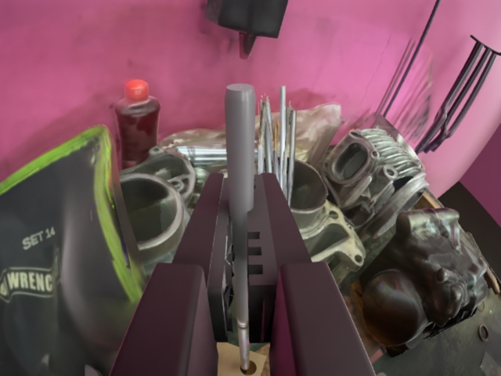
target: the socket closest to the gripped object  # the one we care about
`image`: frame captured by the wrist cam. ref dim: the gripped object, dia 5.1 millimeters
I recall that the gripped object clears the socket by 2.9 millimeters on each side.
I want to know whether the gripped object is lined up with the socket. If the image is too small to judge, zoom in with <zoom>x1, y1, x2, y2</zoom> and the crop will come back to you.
<zoom>190, 276, 290, 376</zoom>
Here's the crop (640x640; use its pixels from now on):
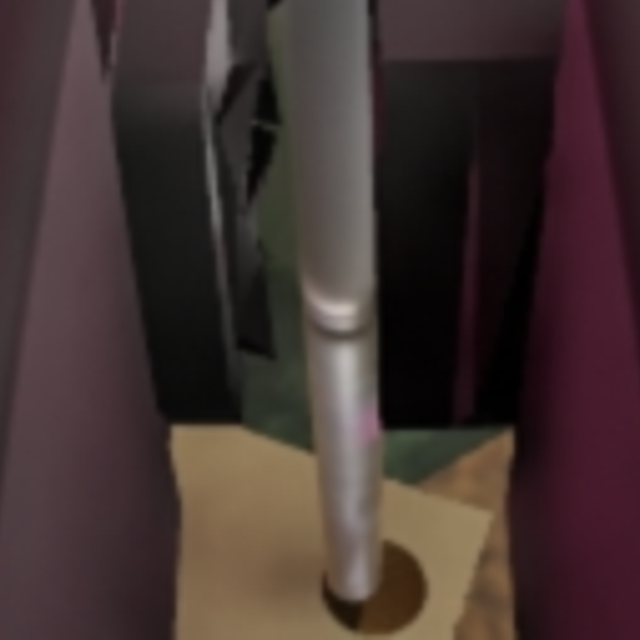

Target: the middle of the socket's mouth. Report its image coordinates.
(374, 587)

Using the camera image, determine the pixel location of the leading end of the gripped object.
(353, 580)

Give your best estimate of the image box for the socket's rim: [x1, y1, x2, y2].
[322, 538, 426, 636]

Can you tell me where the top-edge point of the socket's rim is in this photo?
(374, 538)

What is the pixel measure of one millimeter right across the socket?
9.5

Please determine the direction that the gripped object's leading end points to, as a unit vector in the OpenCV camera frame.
[-0.01, 0.79, 0.62]

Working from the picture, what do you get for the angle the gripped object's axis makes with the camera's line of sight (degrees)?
12 deg

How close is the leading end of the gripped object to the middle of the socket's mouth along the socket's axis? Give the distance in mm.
Hard to tell from nearly end-on: roughly 0 to 20 mm. A look from the side would settle it.

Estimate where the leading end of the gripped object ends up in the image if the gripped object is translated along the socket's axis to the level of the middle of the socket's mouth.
(338, 586)

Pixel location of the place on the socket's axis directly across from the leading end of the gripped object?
(391, 581)

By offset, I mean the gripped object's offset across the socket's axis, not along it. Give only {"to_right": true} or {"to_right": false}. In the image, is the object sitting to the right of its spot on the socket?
{"to_right": false}

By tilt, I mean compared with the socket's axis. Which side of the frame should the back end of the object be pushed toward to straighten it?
Right

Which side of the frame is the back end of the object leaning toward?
Left

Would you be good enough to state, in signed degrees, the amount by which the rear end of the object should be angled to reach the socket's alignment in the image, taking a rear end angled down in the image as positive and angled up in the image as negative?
+7°

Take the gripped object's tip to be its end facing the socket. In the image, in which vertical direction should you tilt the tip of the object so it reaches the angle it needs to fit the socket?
Up

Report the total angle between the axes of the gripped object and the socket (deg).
14 deg
